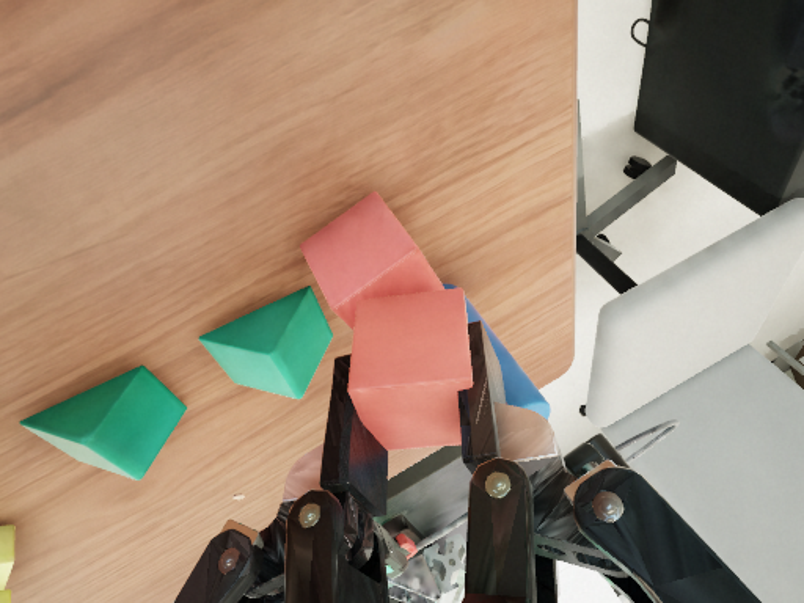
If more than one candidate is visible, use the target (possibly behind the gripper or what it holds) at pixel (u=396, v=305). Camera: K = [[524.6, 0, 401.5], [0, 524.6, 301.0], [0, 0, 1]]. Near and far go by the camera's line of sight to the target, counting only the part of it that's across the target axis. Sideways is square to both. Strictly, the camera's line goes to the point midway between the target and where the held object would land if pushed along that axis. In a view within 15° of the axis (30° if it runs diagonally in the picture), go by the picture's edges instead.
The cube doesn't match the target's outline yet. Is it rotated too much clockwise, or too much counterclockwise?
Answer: It's rotated too much clockwise.

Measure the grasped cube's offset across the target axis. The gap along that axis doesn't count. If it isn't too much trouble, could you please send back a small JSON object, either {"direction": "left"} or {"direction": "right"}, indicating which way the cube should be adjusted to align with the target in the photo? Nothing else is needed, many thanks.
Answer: {"direction": "left"}

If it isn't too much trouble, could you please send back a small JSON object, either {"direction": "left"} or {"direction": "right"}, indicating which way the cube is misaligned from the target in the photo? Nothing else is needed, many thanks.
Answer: {"direction": "right"}

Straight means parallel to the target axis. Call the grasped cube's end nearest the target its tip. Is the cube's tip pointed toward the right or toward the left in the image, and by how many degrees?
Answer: Toward the right, 23.6°

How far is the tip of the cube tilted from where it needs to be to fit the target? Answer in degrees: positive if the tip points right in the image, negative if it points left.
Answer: +23.6°

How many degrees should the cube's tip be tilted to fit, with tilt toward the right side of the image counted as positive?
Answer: -23.6°

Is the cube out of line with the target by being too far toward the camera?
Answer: No

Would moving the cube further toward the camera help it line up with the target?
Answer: Yes

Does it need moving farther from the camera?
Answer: No.

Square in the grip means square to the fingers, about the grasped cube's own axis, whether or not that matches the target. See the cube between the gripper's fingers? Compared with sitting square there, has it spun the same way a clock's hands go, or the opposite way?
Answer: It has spun the same way as a clock's hands, by 12.3°.

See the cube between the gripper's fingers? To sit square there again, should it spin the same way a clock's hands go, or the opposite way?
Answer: It should spin the opposite way to a clock's hands, by 12.3°.

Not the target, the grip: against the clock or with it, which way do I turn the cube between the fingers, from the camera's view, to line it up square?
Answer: against
